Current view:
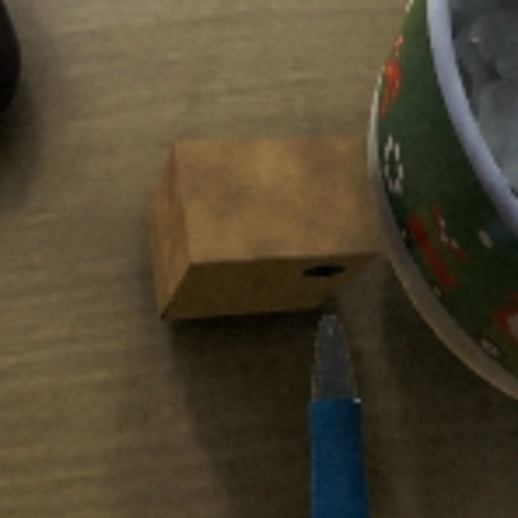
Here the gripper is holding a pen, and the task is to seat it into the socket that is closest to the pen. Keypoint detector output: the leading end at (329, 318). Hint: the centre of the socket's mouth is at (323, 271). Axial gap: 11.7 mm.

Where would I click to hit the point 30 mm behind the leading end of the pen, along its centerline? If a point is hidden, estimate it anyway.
(337, 468)

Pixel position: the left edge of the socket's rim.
(300, 274)

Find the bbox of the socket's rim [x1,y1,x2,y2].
[300, 264, 347, 277]

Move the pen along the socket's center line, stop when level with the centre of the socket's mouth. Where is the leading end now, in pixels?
(320, 262)

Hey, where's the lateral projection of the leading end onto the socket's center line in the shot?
(332, 324)

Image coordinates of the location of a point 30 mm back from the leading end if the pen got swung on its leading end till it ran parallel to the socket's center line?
(351, 467)

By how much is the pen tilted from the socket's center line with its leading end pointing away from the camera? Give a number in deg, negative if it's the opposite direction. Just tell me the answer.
2.4

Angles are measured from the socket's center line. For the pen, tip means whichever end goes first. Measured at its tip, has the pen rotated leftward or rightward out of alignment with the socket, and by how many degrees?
Rightward, 5.3°

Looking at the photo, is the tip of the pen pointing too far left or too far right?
It's pointing too far right.

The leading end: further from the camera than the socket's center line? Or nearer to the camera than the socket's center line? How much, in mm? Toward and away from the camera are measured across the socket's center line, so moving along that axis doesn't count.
Can't tell exactly from this view: somewhere between 17 mm nearer and 4 mm nearer. A closer look or another angle would help.

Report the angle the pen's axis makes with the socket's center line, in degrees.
5.8 degrees
